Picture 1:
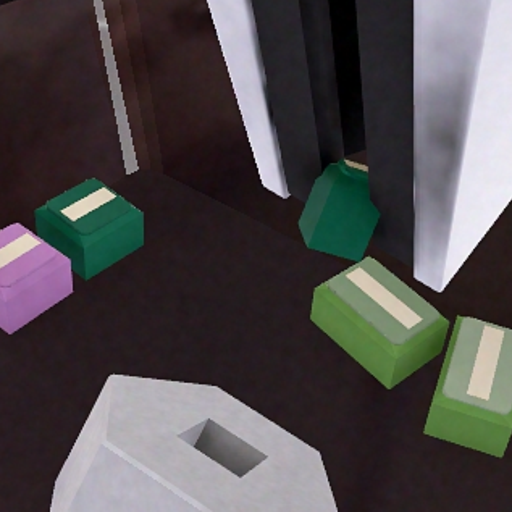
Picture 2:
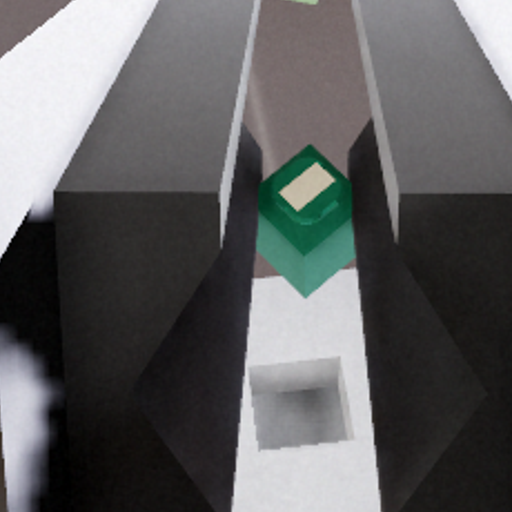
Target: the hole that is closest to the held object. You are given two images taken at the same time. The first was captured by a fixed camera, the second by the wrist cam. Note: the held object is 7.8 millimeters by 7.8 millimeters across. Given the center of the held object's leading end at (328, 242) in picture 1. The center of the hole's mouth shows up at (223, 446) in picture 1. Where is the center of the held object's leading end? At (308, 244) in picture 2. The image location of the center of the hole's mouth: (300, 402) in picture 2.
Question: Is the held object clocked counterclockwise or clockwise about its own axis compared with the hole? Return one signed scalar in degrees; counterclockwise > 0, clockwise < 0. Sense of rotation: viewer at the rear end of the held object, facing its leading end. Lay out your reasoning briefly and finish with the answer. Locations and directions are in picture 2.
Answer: Across its leading end, its midline runs from (276, 270) to (338, 219)
Matched to the hole, that would run from (266, 250) to (349, 239)
So it's rolled about 35° counterclockwise
Final answer: 35
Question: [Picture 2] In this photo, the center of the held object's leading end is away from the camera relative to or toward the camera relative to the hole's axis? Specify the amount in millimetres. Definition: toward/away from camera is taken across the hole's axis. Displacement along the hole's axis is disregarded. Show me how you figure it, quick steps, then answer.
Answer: Picture 2: leading end at (308, 244), hole at (300, 402)
Picture 1: leading end at (328, 242), hole at (223, 446)
Let g be the gap along the axis, d the offset away from picture 2's camera, and s the offset to the right in picture 2
s ≈ 0.3 mm
In picture 2 it looks 14.7 mm out along the axis: 0.48 g + 0.88 d = 14.7
In picture 1 it looks 30.5 mm out along the axis: 0.91 g + 0.37 d - 0.16 s = 30.5
Solving: g = 34.4 mm, d = -2.1 mm
Final answer: toward, 2.1 mm
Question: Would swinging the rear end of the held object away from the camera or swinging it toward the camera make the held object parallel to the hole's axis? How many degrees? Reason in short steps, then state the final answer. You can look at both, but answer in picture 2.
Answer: Leading end at (308, 244)
10 mm back along its center line: (307, 196)
If it were straight, that would be at (309, 179)
The difference has a component of 15.7 px toward the camera
At about 9.15 px/mm, that's 15.7 / 9.15 = 1.7 mm
Its rear end leans asin(1.7 / 10) = 10° that way, so its leading end points away from the camera
Final answer: away, 10°
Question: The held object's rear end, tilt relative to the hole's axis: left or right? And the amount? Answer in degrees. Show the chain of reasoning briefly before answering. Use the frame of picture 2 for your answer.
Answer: Leading end at (308, 244)
10 mm back along its center line: (307, 196)
If it were straight, that would be at (309, 179)
The difference has a component of 2.2 px left
At about 11.46 px/mm, that's 2.2 / 11.46 = 0.2 mm
Its rear end leans asin(0.2 / 10) = 1° that way, so its leading end points right
Final answer: left, 1°
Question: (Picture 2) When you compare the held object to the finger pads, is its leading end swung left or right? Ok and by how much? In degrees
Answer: right, 1°
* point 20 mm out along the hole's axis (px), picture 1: (286, 327)
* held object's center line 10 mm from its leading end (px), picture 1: (355, 178)
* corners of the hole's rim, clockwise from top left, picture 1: (176, 435), (208, 417), (268, 456), (240, 478)
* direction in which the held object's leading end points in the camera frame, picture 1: [-0.38, 0.89, 0.27]
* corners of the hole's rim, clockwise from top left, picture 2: (247, 366), (340, 356), (355, 439), (258, 451)
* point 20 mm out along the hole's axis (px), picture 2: (302, 309)
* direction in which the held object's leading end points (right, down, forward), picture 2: [0.01, 0.40, 0.92]
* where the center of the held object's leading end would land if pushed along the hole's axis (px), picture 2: (303, 415)
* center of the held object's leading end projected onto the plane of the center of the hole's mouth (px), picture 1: (219, 450)
